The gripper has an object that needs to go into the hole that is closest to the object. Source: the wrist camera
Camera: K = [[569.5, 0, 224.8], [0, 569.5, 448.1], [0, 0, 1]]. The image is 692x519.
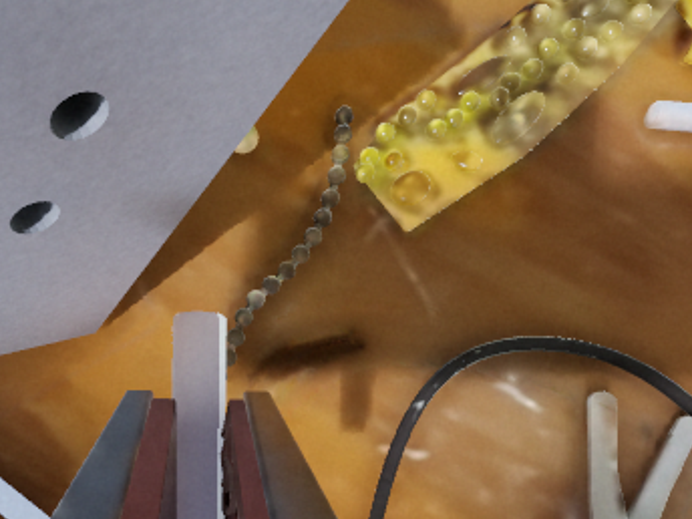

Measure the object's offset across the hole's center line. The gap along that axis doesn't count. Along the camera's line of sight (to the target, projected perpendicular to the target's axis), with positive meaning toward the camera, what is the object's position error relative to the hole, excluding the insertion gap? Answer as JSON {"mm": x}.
{"mm": 4}

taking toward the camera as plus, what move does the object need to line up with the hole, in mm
-4 mm

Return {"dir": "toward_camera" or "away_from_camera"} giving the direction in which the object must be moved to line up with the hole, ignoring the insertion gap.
{"dir": "away_from_camera"}

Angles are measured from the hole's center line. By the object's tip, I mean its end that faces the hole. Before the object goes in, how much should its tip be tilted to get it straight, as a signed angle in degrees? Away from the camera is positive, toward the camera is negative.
+5°

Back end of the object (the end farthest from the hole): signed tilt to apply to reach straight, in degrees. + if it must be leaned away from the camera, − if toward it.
-5°

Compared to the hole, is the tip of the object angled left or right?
Right.

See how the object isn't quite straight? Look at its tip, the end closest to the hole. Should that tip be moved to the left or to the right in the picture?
Left

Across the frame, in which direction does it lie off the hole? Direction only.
right

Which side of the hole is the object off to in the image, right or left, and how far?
Right, 2 mm
